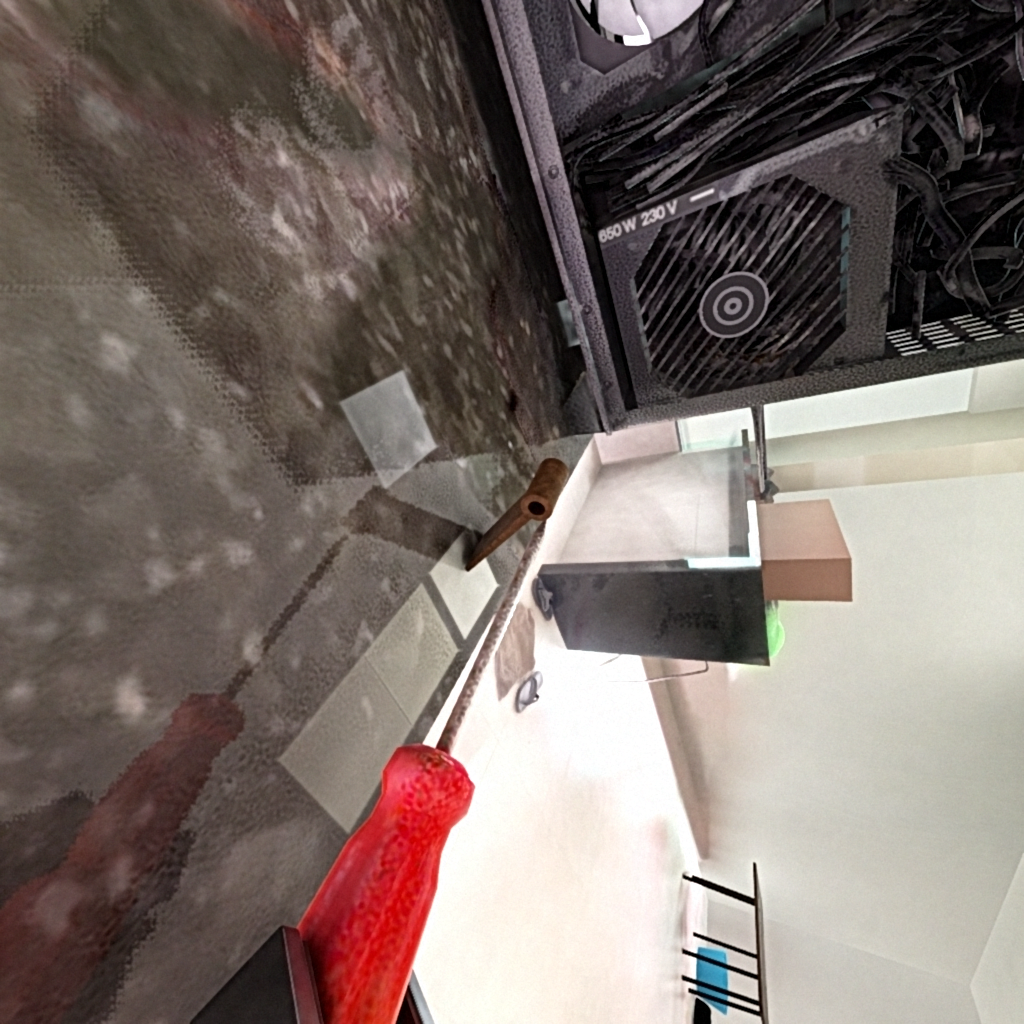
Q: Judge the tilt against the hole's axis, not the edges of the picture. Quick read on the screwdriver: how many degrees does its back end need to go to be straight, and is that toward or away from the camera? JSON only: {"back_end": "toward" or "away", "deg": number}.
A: {"back_end": "toward", "deg": 4}
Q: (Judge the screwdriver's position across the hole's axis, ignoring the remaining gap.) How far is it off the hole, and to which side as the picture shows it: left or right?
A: 5.2 mm to the right
